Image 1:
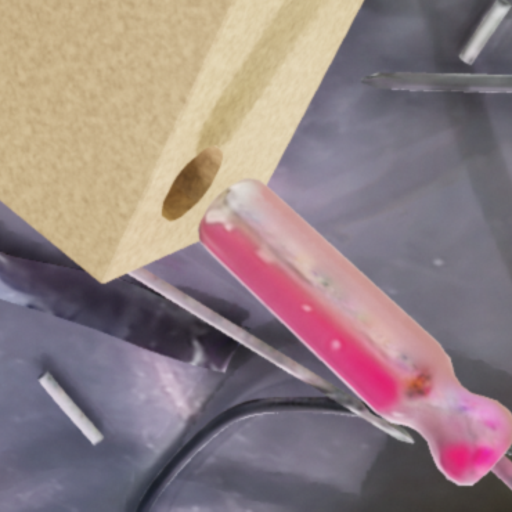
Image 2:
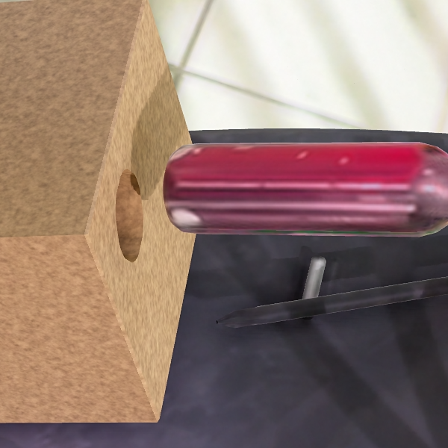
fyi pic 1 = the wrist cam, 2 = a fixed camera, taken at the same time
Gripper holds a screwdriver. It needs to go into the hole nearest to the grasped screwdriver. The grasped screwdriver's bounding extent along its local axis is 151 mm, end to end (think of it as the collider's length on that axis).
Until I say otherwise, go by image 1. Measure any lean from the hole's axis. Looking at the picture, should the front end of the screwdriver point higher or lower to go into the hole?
lower
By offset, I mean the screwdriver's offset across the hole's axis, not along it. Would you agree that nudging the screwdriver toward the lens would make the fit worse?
Yes
